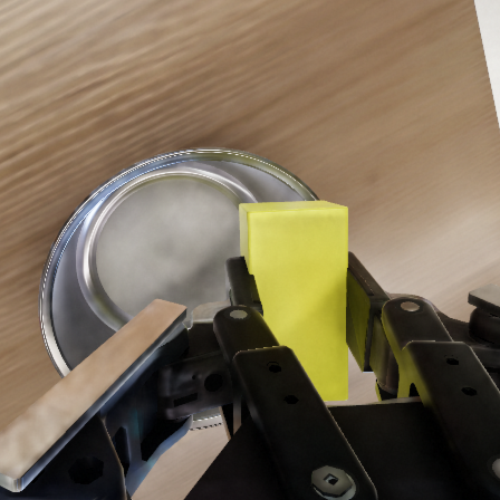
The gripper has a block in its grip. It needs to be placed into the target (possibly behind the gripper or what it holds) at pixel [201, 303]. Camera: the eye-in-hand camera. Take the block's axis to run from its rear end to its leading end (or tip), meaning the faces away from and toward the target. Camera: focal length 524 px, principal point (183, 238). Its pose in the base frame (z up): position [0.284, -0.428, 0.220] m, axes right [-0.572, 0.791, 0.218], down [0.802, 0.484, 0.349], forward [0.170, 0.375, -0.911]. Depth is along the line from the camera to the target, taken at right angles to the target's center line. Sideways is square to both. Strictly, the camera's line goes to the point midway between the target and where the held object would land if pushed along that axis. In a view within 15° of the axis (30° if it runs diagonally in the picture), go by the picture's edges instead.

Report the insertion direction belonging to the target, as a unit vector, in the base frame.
[0.00, 0.00, -1.00]
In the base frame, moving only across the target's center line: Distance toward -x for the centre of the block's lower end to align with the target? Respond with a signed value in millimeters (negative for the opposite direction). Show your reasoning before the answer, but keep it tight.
Move to the right ≈ -27.9 mm, along [-0.94, 0.35, 0.00]
Move further from the camera ≈ -3.8 mm, along [0.35, 0.94, 0.00]
x: -27.9 × -0.94 + -3.8 × 0.35 = 24.9 mm
Answer: -24.9
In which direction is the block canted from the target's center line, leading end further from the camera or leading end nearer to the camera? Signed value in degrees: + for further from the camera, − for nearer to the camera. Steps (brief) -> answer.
If it were straight, the block would be seen about 35° from end-on
It's seen about 18° from end-on
Its rear end leans 35 - 18 = 17° nearer to the camera, so its leading end points further from the camera
Answer: 17
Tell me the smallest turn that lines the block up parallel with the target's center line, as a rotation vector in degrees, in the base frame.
[-17, 2, 0]
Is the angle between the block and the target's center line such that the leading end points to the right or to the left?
right
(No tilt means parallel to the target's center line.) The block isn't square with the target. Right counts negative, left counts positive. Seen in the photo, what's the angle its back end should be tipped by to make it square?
-4°
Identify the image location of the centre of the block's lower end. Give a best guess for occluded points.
(282, 285)
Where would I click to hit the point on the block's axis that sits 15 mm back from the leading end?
(291, 297)
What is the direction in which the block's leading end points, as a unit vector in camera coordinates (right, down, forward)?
[0.01, -0.16, 0.99]
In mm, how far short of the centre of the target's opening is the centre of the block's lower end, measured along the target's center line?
15.5 mm
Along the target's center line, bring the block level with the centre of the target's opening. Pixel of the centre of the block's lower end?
(266, 268)
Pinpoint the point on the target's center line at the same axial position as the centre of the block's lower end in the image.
(212, 324)
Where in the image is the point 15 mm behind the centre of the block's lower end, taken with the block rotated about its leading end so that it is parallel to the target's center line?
(300, 305)
